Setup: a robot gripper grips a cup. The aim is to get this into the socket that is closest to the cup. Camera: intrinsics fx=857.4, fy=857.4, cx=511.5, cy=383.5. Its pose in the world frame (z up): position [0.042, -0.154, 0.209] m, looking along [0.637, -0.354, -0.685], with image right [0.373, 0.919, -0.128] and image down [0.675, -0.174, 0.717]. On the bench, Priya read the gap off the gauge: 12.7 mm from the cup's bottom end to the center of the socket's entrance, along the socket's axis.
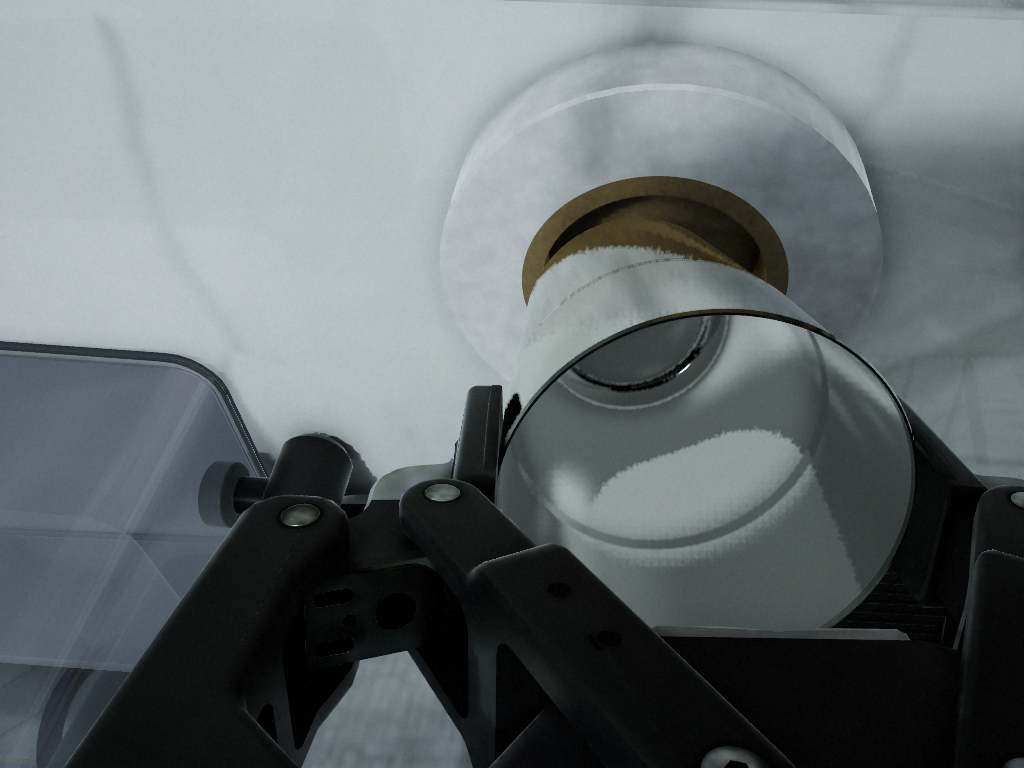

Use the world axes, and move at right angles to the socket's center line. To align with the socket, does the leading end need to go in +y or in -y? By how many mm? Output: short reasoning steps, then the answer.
Move right ≈ 6.0 mm, along [0.30, 0.95, 0.00]
Move away from the camera ≈ 1.6 mm, along [0.95, -0.30, 0.00]
y: 6.0 × 0.95 + 1.6 × -0.3 = 5.2 mm
Answer: +y, 5.2 mm
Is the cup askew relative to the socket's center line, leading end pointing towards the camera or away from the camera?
Away
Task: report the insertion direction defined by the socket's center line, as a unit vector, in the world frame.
[0.00, 0.00, -1.00]
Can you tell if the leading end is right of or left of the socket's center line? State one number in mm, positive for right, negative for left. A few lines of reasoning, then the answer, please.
Leading end at (628, 313), socket at (651, 288)
Gap along the axis ≈ 12.7 mm
Pushed straight in, it lands at (629, 283)
Its miss has a component of 21.8 px left
Scale that way ≈ 3.65 px/mm
Offset = 21.8 / 3.65 = 6.0 mm
Answer: -6.0
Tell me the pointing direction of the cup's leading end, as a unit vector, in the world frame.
[0.33, -0.25, -0.91]
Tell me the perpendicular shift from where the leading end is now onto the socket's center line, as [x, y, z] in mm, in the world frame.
[3.3, 5.2, 0.0]
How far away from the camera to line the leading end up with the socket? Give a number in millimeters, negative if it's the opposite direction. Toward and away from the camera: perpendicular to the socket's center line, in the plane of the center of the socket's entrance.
+1.6
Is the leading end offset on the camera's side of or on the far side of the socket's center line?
Camera's side
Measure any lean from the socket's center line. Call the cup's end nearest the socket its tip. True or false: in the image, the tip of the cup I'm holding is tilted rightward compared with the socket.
False
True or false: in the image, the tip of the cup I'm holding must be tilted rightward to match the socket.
True
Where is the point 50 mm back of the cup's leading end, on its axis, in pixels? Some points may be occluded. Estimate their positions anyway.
(656, 387)
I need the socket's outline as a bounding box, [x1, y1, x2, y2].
[542, 195, 766, 365]
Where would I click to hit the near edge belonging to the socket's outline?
(656, 193)
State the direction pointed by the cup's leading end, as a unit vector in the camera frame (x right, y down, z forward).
[0.00, -0.39, 0.92]
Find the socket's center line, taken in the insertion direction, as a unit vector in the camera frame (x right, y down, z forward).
[0.13, -0.72, 0.69]
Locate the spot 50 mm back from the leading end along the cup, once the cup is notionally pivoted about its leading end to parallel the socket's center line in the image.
(620, 459)
